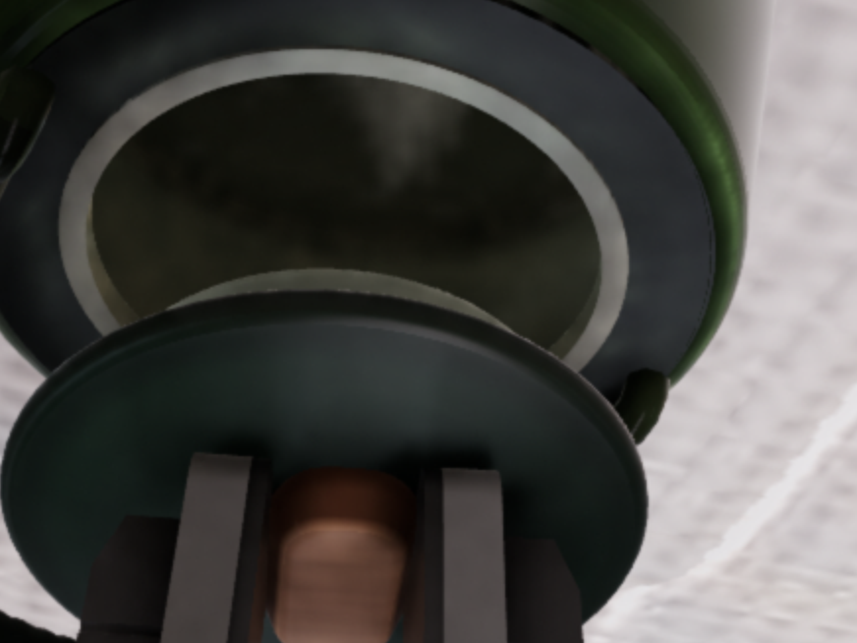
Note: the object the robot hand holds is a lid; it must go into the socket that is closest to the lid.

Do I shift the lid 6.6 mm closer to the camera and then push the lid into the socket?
No. Tilt the lid's tail end 3° farther from the camera, pivoting on its leading end. Then make that move, and guide it straight in.
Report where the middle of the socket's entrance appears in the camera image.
(345, 276)
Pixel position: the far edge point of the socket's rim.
(328, 430)
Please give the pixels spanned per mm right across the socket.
9.5
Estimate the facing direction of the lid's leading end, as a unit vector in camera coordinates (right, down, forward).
[-0.02, -0.73, 0.68]
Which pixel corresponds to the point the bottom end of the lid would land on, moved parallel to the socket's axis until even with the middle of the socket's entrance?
(346, 318)
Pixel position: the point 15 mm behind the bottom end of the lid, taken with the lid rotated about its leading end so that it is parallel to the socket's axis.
(321, 555)
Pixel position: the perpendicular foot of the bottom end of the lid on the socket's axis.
(332, 389)
